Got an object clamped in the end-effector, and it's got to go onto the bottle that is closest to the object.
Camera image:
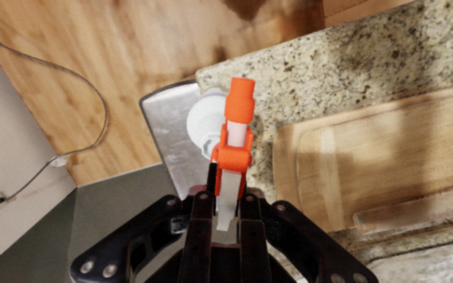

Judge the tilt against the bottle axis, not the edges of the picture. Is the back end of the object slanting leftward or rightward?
It slants leftward.
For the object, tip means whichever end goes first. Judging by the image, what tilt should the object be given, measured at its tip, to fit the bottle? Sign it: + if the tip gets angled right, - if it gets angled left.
-2°
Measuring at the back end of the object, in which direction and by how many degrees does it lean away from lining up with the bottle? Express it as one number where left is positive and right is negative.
+2°
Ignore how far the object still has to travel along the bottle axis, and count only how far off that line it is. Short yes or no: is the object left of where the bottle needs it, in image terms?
No
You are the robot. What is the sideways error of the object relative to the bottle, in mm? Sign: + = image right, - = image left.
+15 mm
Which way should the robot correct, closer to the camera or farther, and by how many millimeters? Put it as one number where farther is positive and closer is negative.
+3 mm
